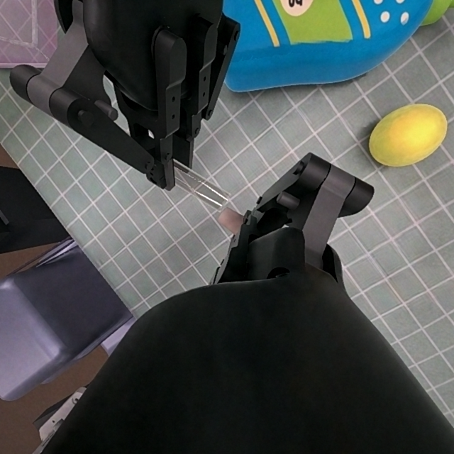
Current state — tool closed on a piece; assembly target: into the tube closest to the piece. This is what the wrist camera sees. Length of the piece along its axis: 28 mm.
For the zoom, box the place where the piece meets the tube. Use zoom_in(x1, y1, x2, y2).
zoom_in(190, 150, 290, 250)
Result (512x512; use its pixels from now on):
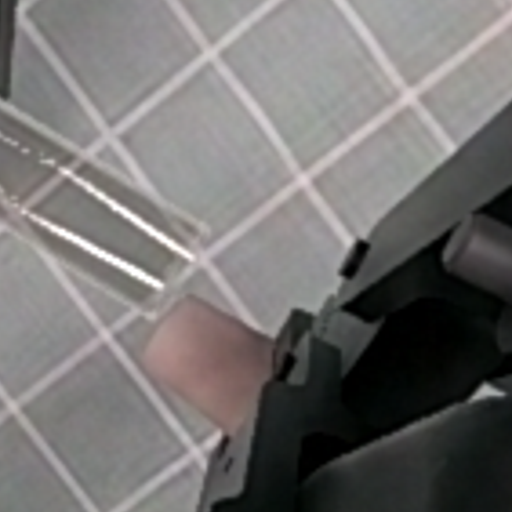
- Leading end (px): (164, 328)
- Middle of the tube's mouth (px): (181, 274)
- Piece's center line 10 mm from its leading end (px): (211, 360)
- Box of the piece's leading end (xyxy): [138, 290, 189, 365]
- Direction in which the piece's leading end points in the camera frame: [-0.82, -0.56, 0.09]
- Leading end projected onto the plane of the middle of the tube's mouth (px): (152, 321)
